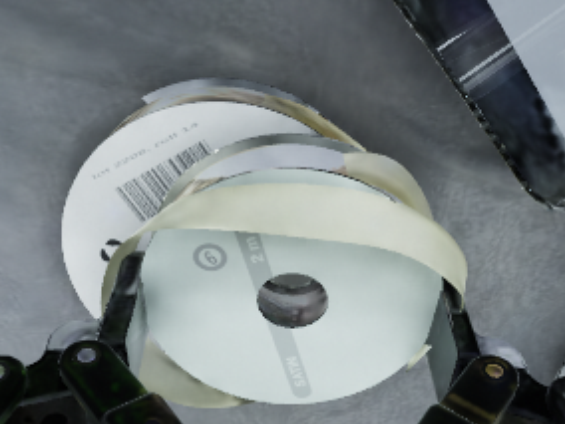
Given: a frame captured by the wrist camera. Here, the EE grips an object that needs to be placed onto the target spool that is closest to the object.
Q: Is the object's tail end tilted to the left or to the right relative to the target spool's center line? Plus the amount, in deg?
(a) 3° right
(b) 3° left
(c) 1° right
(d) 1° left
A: b
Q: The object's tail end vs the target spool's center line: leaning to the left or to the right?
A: Left
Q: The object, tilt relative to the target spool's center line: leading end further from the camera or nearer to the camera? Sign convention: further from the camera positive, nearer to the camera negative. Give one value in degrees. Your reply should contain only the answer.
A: -4
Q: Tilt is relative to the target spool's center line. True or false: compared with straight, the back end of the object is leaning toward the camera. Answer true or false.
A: false
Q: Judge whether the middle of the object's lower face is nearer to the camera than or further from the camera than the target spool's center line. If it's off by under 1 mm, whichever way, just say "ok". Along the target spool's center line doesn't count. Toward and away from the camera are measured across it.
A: Nearer
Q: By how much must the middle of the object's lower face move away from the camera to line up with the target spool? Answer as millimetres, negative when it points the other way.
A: 4.7
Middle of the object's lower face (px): (292, 259)
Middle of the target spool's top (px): (225, 255)
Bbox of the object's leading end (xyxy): [151, 133, 430, 359]
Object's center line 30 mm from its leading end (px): (292, 326)
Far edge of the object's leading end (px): (292, 360)
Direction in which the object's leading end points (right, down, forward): [-0.04, -0.58, 0.81]
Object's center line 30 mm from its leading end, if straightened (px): (298, 319)
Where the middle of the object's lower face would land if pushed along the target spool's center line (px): (290, 241)
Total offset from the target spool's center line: 20.9 mm
